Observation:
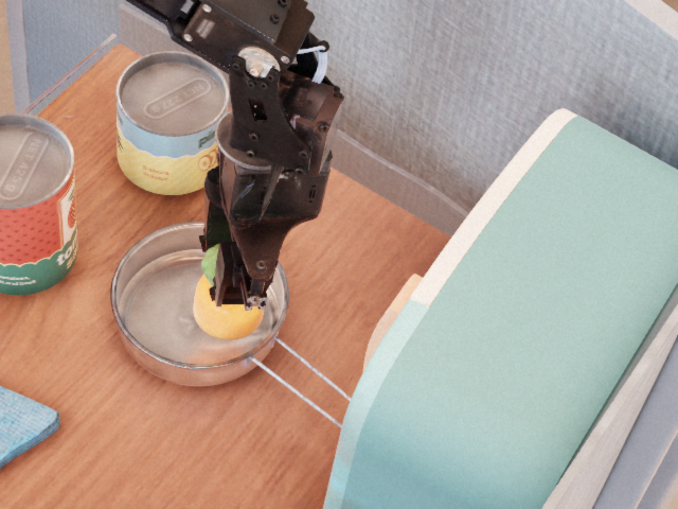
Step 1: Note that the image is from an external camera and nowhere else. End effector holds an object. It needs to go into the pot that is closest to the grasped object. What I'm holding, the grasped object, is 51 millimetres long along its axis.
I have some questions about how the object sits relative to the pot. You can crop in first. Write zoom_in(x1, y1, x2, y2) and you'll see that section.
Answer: zoom_in(0, 99, 410, 509)
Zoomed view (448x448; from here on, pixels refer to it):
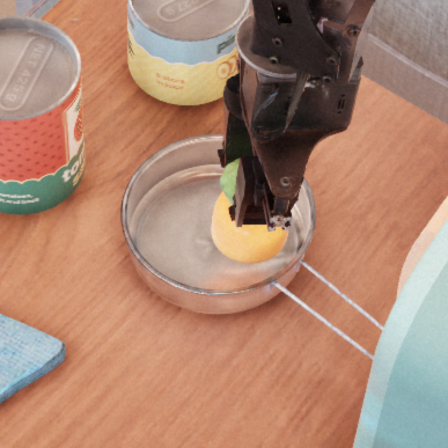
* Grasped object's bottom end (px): (249, 232)
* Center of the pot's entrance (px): (219, 211)
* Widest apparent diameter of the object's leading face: 76 px
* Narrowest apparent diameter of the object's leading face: 62 px
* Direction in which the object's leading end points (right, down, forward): [-0.14, 0.61, 0.78]
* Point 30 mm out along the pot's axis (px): (221, 175)
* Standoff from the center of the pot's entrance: 5.8 mm
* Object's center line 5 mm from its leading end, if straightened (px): (249, 227)
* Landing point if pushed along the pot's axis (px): (248, 239)
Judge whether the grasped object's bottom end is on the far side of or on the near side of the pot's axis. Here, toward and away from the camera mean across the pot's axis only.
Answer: Near side
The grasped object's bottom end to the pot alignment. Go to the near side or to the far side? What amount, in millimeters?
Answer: Far side, 16.0 mm
